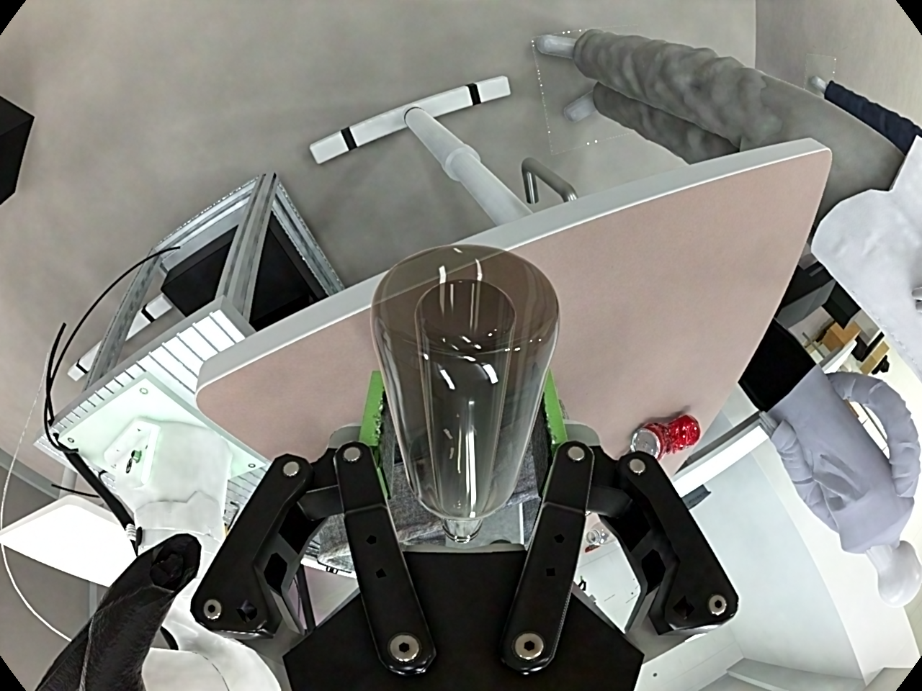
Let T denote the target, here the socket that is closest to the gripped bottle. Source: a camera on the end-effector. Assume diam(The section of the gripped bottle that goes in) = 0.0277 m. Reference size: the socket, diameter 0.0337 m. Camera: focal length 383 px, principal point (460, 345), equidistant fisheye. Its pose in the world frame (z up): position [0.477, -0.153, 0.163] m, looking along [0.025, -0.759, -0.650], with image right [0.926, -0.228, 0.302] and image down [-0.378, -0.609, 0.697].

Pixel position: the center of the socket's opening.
(496, 550)
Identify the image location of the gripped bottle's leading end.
(461, 526)
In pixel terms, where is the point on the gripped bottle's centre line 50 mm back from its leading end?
(462, 500)
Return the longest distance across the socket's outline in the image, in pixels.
34 px
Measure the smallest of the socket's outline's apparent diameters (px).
32 px
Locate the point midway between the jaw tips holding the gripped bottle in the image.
(463, 379)
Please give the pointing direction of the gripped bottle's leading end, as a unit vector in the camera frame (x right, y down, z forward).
[0.00, 0.70, 0.72]
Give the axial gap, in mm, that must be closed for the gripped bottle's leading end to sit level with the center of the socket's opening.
Unclear when looking along the axis: probably 98 to 138 mm. A side view would settle it.
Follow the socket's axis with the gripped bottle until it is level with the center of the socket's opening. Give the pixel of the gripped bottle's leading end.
(491, 550)
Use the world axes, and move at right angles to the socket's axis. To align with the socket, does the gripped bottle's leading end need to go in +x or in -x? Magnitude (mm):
+x, 4.1 mm
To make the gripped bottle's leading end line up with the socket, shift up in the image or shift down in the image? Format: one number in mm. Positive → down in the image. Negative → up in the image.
0.0
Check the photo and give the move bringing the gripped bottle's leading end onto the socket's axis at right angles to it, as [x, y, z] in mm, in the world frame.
[4.1, 0.0, 1.3]
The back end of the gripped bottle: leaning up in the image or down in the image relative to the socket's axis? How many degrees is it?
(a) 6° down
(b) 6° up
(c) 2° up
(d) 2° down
b
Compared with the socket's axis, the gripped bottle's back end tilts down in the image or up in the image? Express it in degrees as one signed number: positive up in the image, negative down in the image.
6
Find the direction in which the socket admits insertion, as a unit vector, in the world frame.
[0.00, -1.00, 0.00]
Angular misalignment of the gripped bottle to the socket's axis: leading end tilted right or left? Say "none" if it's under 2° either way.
Left
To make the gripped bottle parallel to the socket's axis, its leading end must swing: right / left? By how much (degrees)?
Right, 13°
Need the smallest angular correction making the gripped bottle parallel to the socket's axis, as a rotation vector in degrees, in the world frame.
[1, 0, 14]
